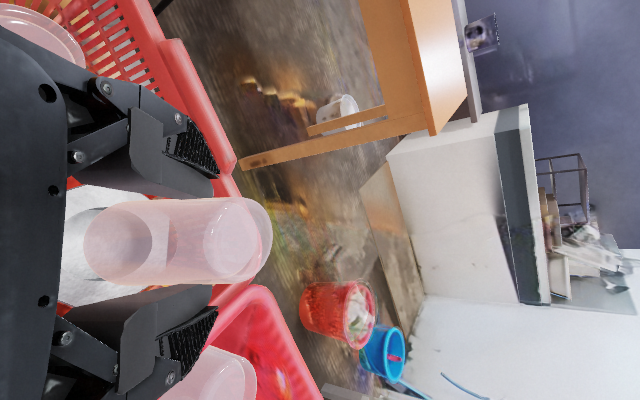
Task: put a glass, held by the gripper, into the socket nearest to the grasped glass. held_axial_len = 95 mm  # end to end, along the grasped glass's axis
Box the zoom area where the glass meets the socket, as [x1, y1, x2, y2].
[30, 70, 360, 400]
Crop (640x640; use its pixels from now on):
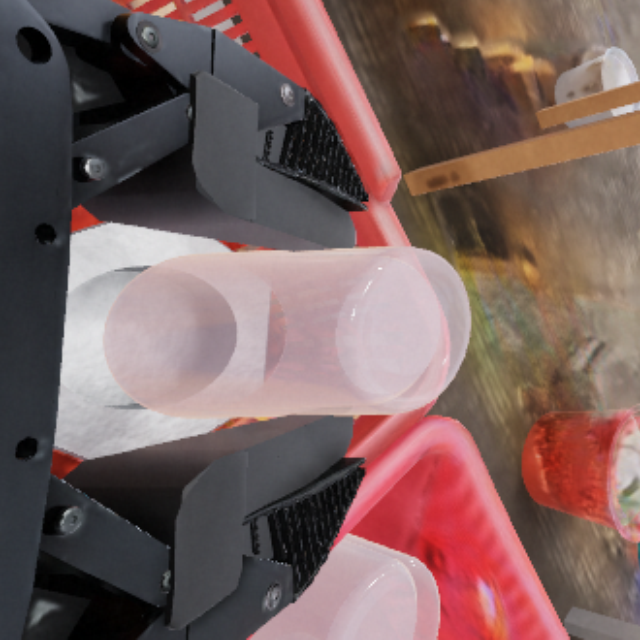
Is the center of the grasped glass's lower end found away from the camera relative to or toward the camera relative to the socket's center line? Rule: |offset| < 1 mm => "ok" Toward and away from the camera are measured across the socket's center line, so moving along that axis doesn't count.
toward
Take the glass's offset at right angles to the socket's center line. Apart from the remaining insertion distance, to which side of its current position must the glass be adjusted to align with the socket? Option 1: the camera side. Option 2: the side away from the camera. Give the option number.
2
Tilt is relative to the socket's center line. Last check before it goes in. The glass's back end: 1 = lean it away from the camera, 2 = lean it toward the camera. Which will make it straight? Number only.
2
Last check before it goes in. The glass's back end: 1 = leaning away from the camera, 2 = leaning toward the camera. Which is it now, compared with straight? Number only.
1
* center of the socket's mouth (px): (151, 336)
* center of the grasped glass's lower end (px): (207, 334)
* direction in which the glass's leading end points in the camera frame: [-0.90, 0.07, 0.43]
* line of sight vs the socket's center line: 19.5 deg
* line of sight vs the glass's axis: 33.4 deg
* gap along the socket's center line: 58 mm
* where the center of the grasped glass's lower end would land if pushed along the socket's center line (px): (142, 336)
